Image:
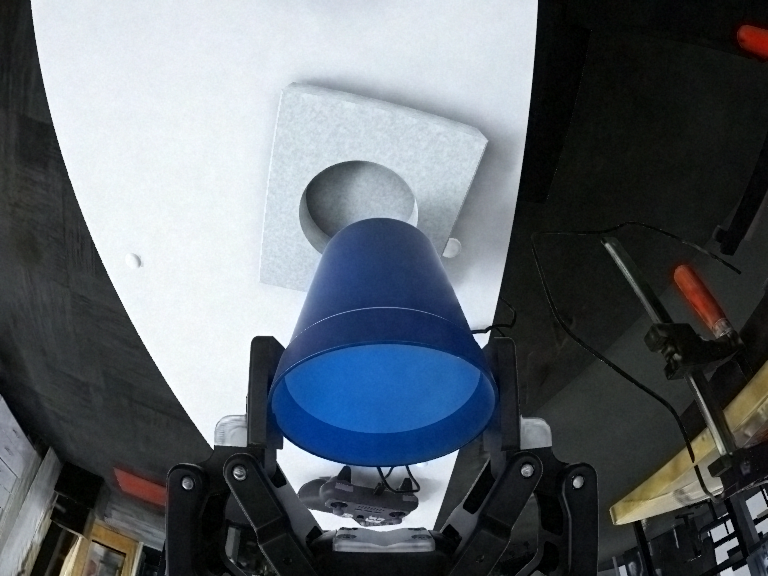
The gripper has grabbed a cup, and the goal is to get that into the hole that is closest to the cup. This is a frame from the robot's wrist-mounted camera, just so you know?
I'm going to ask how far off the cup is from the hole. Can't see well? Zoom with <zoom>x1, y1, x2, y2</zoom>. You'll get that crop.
<zoom>130, 120, 530, 520</zoom>
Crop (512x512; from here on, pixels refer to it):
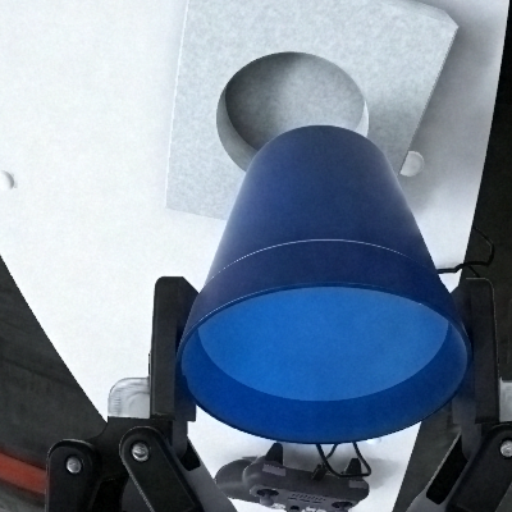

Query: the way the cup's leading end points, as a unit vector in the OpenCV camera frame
[-0.02, -0.63, 0.78]

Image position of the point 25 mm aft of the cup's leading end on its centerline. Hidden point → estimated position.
[320, 231]

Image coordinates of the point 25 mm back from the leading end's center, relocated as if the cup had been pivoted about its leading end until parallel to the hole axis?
[319, 231]

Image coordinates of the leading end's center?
[319, 188]

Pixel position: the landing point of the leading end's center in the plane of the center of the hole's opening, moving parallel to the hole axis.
[320, 155]

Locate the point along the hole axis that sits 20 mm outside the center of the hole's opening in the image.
[288, 149]

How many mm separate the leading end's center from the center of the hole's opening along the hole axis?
24 mm

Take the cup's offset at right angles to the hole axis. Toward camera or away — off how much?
14 mm away from the camera.

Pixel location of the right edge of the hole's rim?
[368, 128]

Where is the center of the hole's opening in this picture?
[291, 124]
